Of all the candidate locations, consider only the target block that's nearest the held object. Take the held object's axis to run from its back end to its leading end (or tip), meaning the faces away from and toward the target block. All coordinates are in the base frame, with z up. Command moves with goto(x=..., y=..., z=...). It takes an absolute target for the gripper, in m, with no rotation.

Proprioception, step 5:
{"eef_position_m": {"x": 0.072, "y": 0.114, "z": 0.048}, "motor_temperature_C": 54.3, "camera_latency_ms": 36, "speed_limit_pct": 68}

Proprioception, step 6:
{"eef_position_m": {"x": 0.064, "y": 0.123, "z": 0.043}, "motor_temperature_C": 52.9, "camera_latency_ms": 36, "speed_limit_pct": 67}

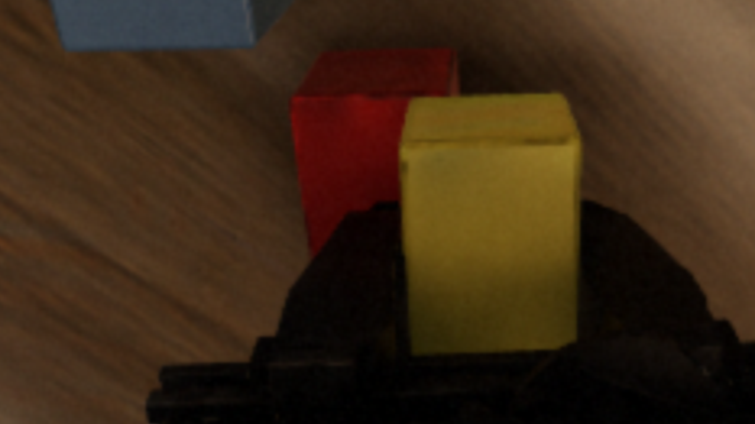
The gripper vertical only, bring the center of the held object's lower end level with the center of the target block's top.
goto(x=0.064, y=0.123, z=0.038)
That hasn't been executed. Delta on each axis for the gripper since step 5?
{"x": -0.008, "y": 0.009, "z": -0.005}
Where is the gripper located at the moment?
{"x": 0.064, "y": 0.123, "z": 0.043}
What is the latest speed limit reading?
67%
